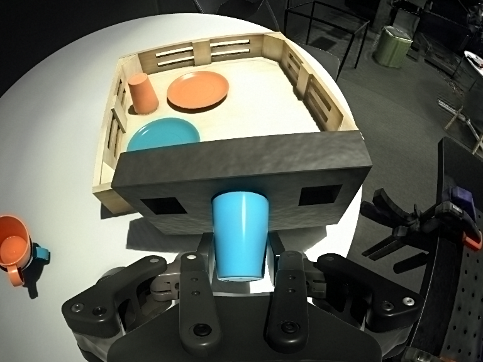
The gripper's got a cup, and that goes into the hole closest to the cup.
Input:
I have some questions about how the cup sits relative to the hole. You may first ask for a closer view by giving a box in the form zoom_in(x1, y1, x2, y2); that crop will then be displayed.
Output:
zoom_in(180, 160, 340, 320)
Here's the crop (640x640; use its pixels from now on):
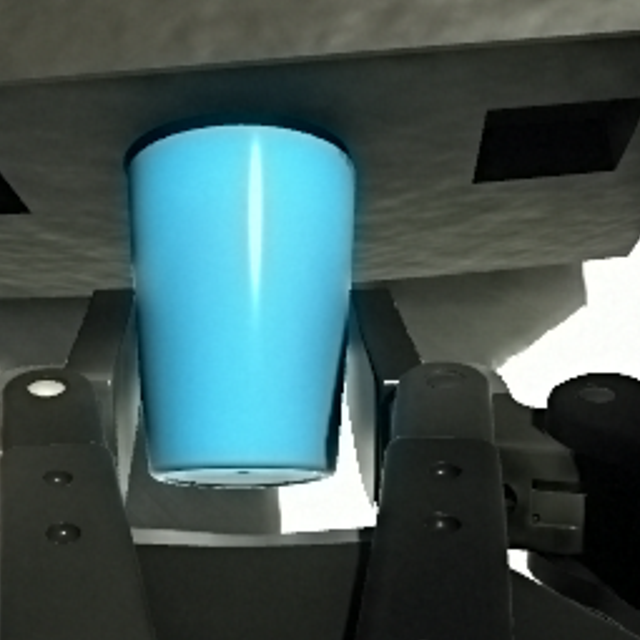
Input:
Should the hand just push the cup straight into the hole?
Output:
No. Move the cup 1 mm to the left and 2 mm away from the viewer. Then guide it straight in.
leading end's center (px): (241, 176)
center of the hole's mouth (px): (237, 168)
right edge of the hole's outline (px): (350, 166)
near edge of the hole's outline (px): (236, 112)
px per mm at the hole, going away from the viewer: 2.4
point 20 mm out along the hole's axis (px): (238, 271)
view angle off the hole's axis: 64°
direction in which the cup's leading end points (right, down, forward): [-0.01, -0.86, 0.51]
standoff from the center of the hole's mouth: 3 mm
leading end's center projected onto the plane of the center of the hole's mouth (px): (241, 162)
